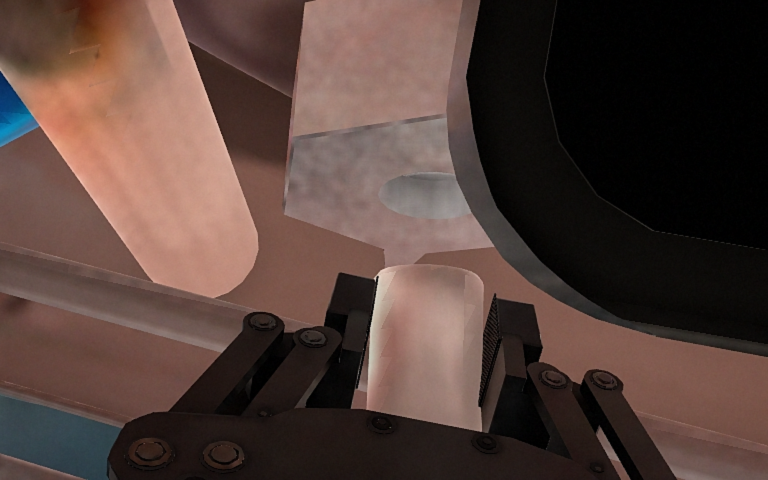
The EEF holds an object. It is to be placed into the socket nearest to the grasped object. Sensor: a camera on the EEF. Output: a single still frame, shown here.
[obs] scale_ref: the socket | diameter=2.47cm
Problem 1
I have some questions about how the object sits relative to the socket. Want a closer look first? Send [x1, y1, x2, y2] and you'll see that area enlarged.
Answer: [280, 80, 660, 460]
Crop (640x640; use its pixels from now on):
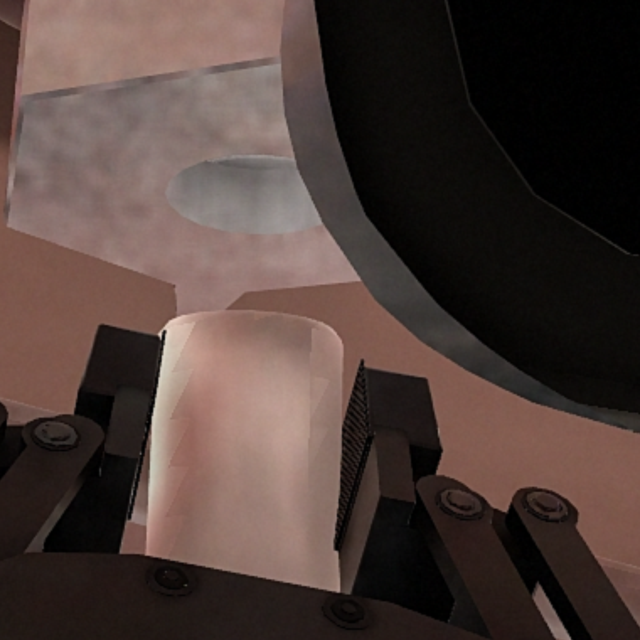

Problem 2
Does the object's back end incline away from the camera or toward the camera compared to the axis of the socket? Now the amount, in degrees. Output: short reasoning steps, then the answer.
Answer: If it were straight, the object would be seen about 70° from end-on
It's seen about 77° from end-on
Its back end leans 77 - 70 = 7° away from the camera, so its leading end points toward the camera
So: 7 deg away

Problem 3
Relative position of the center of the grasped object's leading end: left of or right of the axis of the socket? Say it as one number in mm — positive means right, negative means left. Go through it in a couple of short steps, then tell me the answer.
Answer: Leading end at (249, 330), socket at (258, 196)
Gap along the axis ≈ 19.1 mm
Pushed straight in, it lands at (253, 196)
Its miss has a component of 5.1 px left
Scale that way ≈ 7.46 px/mm
Offset = 5.1 / 7.46 = 0.7 mm
So: -0.7

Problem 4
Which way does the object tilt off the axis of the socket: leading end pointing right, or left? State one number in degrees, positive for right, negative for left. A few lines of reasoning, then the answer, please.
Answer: Leading end at (249, 330)
30 mm back along its center line: (241, 566)
If it were straight, that would be at (244, 562)
The difference has a component of 2.9 px left
At about 8.16 px/mm, that's 2.9 / 8.16 = 0.4 mm
Its back end leans asin(0.4 / 30) = 1° that way, so its leading end points right
So: 1

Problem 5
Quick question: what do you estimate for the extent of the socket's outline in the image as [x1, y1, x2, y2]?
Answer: [165, 154, 351, 234]

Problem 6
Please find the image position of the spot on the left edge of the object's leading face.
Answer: (157, 326)

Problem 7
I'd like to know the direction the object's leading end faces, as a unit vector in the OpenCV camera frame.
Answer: [0.05, -0.96, 0.26]

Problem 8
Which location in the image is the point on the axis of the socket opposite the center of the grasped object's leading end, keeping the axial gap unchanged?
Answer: (255, 330)
